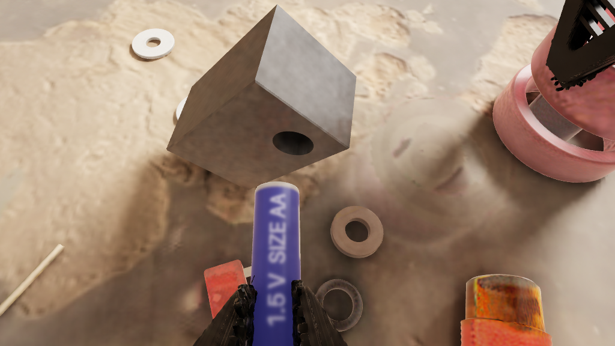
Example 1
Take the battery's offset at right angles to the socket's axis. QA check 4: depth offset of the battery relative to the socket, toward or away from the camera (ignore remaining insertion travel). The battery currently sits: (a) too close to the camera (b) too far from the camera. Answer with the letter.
a
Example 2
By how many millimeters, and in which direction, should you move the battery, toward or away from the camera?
1.7 mm away from the camera
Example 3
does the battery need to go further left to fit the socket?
no
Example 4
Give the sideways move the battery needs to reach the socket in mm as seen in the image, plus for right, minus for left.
+2.5 mm
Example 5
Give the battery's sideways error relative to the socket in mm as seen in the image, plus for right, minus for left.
-2.5 mm
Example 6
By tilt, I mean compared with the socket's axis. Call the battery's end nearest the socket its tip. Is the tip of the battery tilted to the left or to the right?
The tip is tilted to the left.
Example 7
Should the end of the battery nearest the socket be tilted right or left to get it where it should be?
right
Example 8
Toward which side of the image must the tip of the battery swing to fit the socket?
Right
